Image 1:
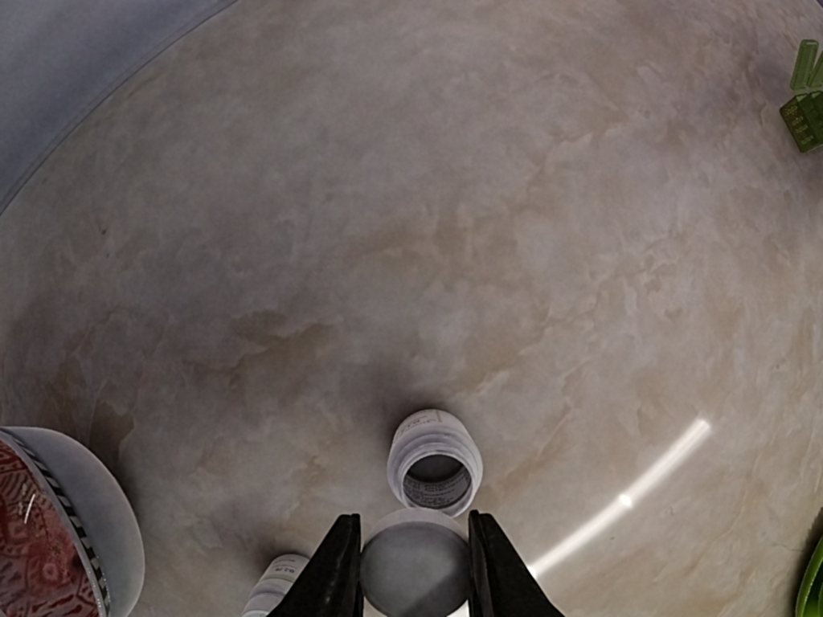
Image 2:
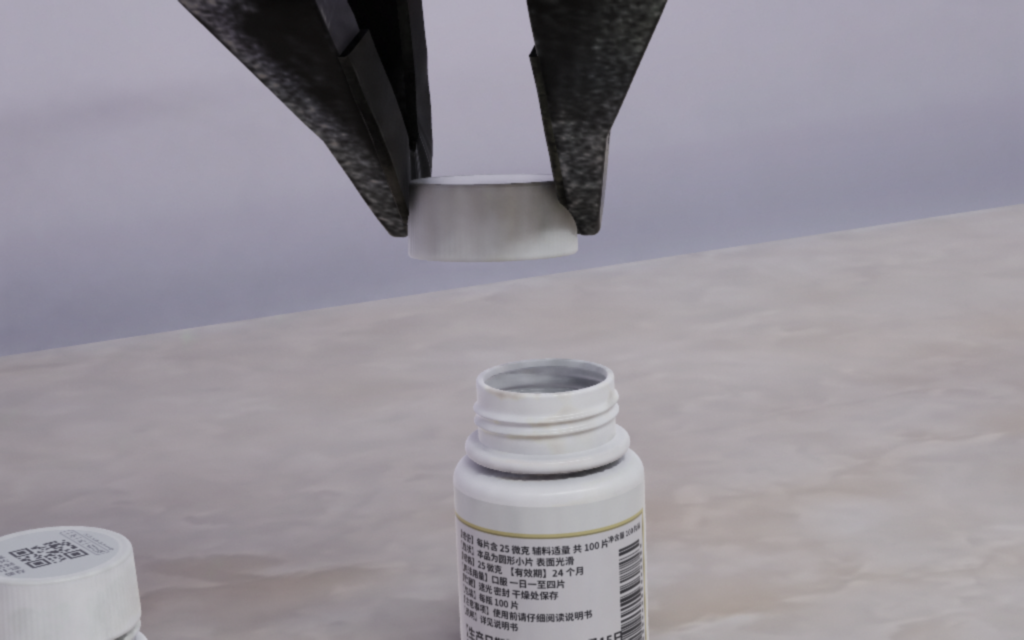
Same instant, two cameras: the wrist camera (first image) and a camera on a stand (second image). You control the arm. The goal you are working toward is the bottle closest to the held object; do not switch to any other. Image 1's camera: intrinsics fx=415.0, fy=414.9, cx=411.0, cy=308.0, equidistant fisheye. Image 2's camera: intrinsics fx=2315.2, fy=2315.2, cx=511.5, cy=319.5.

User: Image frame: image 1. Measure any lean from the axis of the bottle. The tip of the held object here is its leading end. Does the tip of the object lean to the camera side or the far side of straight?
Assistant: It leans to the far side, by 7°.
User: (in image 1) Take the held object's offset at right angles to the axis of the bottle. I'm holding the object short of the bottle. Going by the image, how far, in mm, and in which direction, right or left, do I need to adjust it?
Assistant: 7.1 mm, right
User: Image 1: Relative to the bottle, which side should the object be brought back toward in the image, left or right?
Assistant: Right
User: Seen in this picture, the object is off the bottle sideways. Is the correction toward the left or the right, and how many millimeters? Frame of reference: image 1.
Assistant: Toward the right, 7.1 mm
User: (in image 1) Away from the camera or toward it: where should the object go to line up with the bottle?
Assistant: Toward it
